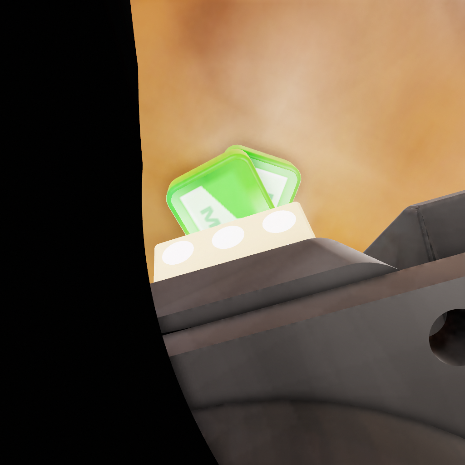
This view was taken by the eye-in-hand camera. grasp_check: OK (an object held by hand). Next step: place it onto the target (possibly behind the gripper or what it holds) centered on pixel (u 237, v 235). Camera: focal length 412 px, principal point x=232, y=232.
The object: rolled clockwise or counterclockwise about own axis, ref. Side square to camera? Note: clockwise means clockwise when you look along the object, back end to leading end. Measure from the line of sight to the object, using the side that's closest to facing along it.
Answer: counterclockwise
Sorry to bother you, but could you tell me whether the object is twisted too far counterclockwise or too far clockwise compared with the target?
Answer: Clockwise
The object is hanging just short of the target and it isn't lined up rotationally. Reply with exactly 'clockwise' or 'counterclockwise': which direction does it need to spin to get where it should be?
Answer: counterclockwise
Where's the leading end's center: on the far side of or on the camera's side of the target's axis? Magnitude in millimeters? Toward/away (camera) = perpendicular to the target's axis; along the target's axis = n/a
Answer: camera's side, 11.8 mm
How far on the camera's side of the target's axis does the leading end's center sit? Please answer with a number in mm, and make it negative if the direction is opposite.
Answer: 11.8
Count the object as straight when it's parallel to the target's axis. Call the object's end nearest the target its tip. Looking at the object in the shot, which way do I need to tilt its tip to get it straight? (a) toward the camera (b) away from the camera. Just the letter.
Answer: b
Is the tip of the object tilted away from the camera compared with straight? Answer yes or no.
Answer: no
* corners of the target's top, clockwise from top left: x=161, y=194, x=244, y=150, x=306, y=273, x=231, y=310
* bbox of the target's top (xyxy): [161, 150, 306, 310]
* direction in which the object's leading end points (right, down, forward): [-0.13, -0.61, 0.78]
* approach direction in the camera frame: [-0.07, -0.35, 0.94]
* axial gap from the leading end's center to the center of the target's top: 70.8 mm
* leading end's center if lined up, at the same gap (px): x=251, y=297
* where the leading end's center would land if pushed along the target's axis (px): x=231, y=217
